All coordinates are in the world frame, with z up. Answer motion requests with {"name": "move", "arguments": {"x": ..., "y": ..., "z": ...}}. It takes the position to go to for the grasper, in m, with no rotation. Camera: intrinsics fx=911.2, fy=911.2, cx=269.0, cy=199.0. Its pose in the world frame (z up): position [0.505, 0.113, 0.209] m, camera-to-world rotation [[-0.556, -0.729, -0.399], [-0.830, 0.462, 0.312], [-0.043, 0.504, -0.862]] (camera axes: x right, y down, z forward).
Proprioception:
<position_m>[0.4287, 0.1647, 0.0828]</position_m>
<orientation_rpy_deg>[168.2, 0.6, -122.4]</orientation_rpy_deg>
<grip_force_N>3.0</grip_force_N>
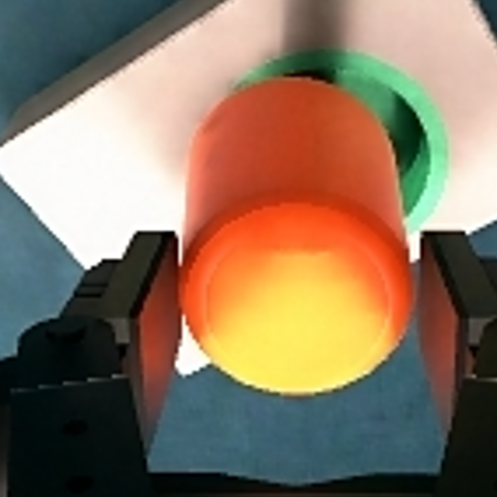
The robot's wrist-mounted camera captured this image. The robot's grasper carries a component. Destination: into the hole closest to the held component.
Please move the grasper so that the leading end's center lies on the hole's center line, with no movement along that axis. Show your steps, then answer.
Now at [0.4287, 0.1647, 0.0828]
Move by [-0.0038, -0.0065, 0.0000]
x: 0.4287 - 0.0038 = 0.4249
y: 0.1647 - 0.0065 = 0.1582
z: 0.0828 + 0.0000 = 0.0828
Final answer: {"name": "move", "arguments": {"x": 0.4249, "y": 0.1582, "z": 0.0828}}
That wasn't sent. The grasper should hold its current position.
{"name": "move", "arguments": {"x": 0.4287, "y": 0.1647, "z": 0.0828}}
